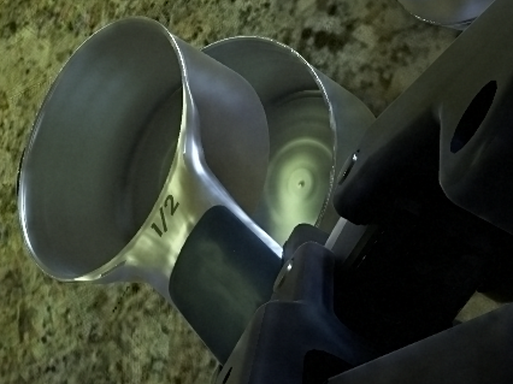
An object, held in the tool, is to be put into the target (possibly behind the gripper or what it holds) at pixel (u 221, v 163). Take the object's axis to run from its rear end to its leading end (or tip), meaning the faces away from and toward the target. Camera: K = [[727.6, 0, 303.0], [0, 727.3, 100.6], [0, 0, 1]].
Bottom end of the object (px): [191, 172]
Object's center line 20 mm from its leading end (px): [138, 156]
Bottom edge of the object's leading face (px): [158, 280]
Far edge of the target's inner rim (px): [136, 143]
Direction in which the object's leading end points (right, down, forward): [0.64, 0.30, 0.70]
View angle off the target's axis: 42°
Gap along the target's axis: 0.0164 m
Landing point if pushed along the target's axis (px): [227, 181]
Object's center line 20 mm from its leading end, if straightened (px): [142, 161]

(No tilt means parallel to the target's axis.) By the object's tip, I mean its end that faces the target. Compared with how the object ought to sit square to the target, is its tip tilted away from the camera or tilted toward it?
Toward it

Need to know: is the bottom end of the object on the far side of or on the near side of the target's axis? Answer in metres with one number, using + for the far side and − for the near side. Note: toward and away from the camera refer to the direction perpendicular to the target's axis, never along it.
-0.0043

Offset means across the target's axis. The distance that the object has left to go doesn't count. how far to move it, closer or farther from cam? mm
farther, 4.3 mm

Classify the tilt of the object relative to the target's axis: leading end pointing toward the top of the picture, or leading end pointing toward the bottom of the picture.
Down

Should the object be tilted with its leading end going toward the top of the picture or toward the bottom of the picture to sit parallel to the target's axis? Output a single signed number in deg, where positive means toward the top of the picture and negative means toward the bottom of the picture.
3
